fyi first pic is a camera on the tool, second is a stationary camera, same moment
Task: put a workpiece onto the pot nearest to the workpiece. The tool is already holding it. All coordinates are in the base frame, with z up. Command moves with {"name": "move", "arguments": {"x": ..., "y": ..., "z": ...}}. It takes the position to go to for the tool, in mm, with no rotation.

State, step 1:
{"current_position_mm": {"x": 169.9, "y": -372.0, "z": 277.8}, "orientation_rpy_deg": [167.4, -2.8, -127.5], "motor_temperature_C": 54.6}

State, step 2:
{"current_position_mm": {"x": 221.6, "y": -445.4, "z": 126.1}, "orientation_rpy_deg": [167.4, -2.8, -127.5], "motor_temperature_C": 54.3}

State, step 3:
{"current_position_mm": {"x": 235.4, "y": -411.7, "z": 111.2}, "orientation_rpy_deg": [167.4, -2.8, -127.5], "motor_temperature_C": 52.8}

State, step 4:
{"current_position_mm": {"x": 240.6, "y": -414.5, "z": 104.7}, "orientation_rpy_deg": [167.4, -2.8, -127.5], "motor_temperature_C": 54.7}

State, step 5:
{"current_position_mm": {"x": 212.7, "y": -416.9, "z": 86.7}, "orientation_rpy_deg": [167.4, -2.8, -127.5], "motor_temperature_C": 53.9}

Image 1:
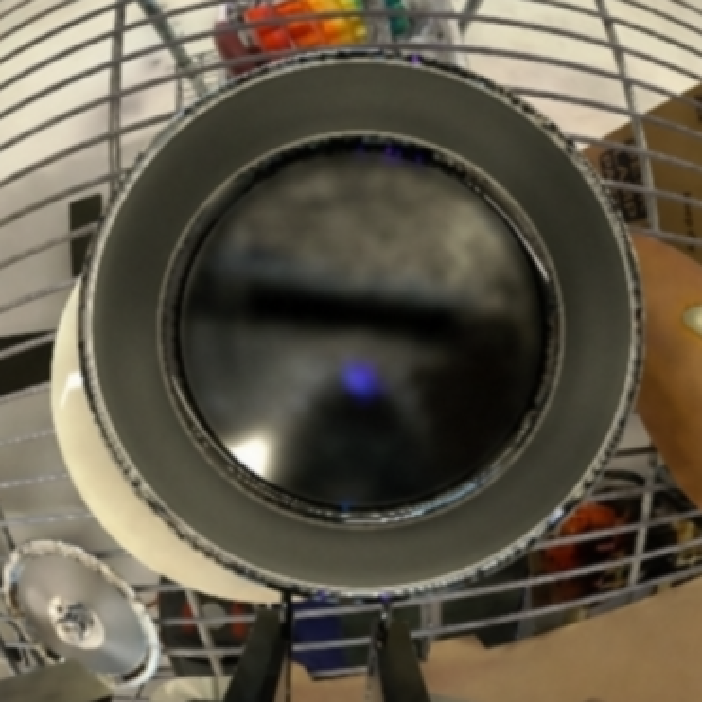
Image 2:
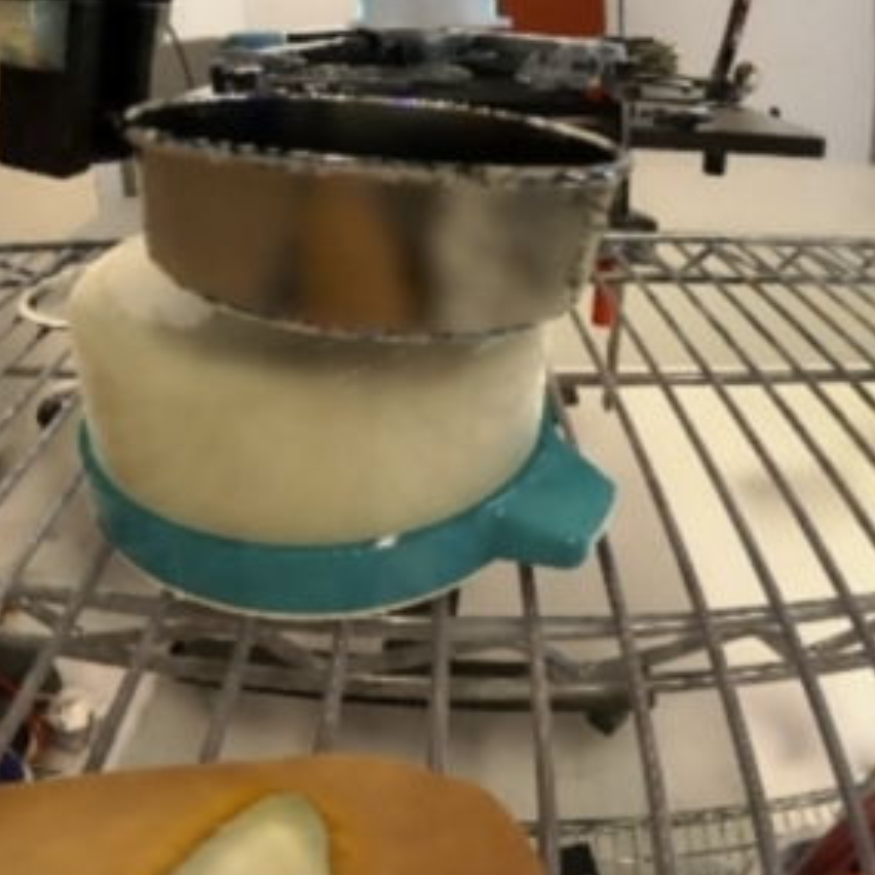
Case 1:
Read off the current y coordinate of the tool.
-416.9

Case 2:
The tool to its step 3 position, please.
{"name": "move", "arguments": {"x": 235.4, "y": -411.7, "z": 111.2}}

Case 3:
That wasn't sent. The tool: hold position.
{"name": "move", "arguments": {"x": 212.7, "y": -416.9, "z": 86.7}}
